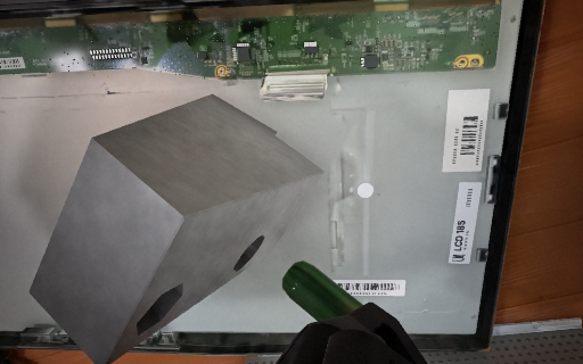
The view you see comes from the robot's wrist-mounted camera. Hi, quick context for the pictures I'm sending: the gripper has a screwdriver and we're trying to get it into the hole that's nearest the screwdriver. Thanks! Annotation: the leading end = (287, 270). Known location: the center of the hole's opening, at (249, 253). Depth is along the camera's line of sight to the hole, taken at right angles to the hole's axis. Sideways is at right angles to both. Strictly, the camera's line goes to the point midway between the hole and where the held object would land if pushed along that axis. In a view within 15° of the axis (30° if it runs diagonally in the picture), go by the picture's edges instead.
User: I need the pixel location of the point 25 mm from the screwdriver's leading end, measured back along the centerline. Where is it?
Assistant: (332, 306)

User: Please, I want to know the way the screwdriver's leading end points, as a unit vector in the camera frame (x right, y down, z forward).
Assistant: [-0.78, -0.59, 0.21]

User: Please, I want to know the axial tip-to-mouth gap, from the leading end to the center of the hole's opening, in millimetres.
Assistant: 19 mm

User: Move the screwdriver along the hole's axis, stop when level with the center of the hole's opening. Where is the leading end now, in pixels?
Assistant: (255, 243)

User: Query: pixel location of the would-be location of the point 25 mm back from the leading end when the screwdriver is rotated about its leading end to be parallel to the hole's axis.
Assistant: (332, 307)

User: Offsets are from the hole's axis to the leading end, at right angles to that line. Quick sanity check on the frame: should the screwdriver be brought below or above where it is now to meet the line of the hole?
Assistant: Below

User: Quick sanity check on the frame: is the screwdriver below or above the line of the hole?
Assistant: Above

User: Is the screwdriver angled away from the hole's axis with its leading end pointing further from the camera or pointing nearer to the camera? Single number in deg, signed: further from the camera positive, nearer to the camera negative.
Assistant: -2

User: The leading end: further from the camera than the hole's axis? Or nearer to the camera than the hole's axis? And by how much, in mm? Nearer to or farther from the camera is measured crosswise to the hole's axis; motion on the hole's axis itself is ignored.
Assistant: Can't tell exactly from this view: probably between 7 mm nearer and 4 mm further. A closer look or another angle would help.
